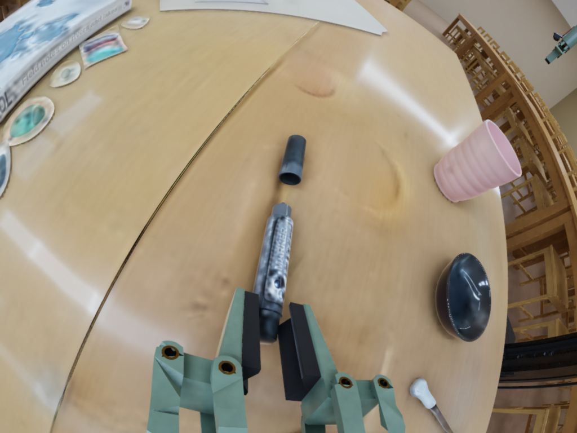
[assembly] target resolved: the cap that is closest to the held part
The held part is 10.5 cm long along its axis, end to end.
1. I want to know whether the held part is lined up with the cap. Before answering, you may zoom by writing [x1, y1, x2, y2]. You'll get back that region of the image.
[210, 150, 340, 280]
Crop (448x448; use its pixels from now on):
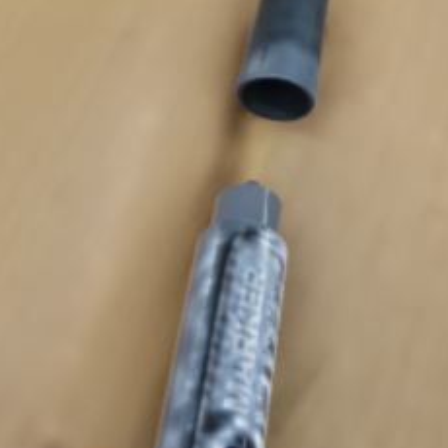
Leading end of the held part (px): (253, 182)
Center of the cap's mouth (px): (275, 99)
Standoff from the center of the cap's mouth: 22 mm
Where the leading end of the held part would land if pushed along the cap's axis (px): (268, 102)
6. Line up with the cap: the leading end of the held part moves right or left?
Right
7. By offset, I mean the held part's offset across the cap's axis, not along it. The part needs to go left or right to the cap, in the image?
Right
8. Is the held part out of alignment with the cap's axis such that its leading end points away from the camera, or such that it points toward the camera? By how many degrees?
15 deg away
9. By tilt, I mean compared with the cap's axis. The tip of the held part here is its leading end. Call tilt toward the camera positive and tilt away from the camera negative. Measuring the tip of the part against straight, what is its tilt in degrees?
-15°
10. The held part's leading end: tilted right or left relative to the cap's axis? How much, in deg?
1 deg left
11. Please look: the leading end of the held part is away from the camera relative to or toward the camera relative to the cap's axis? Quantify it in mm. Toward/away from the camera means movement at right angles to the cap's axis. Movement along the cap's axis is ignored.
2 mm away
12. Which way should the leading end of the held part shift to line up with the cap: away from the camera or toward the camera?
Toward
